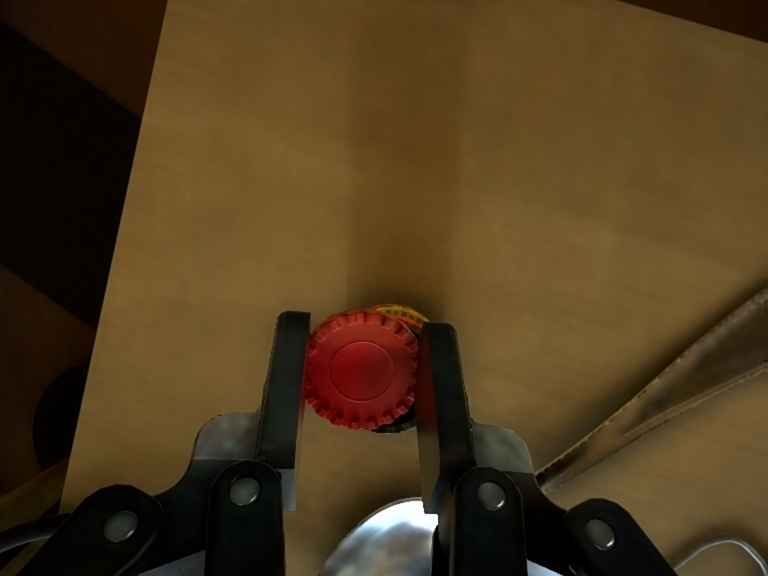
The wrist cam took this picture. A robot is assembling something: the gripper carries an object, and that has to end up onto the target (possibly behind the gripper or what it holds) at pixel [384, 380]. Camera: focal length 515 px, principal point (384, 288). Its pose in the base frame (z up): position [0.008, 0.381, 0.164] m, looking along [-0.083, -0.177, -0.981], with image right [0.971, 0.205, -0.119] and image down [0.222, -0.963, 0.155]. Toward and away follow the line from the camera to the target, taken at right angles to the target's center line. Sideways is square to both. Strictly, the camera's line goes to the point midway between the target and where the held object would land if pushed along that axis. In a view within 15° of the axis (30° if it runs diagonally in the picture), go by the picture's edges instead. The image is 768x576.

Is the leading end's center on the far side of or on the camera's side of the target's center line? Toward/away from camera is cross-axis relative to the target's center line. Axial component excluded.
Camera's side

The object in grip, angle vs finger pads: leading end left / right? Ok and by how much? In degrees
0°

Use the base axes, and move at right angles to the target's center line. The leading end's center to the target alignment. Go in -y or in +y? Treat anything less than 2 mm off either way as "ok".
-y

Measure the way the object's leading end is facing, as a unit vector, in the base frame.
[-0.21, 0.04, -0.98]

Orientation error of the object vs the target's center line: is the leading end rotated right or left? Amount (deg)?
Left, 12°

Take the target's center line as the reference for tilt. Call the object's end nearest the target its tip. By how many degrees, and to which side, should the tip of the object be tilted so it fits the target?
12° to the right

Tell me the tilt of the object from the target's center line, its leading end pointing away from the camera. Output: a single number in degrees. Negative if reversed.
0

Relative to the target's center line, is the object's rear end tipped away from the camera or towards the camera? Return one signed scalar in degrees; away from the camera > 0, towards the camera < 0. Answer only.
0

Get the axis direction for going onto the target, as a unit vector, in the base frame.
[0.00, 0.00, -1.00]

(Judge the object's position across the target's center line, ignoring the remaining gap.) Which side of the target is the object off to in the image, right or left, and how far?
Left, 7.1 mm

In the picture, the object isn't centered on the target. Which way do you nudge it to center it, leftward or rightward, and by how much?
Rightward, 7.1 mm

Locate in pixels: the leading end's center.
(361, 365)

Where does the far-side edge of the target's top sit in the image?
(361, 429)

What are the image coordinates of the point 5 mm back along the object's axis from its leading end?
(362, 373)

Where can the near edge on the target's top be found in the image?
(407, 328)

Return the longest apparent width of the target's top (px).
117 px

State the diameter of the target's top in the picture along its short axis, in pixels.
110 px

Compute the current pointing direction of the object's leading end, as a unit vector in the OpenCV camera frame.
[-0.08, -0.24, 0.97]

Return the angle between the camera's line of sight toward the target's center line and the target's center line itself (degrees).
20°

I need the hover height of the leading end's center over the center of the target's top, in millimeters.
6.6 mm

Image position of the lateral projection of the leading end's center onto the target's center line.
(381, 388)

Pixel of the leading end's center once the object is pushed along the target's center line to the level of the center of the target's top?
(365, 358)
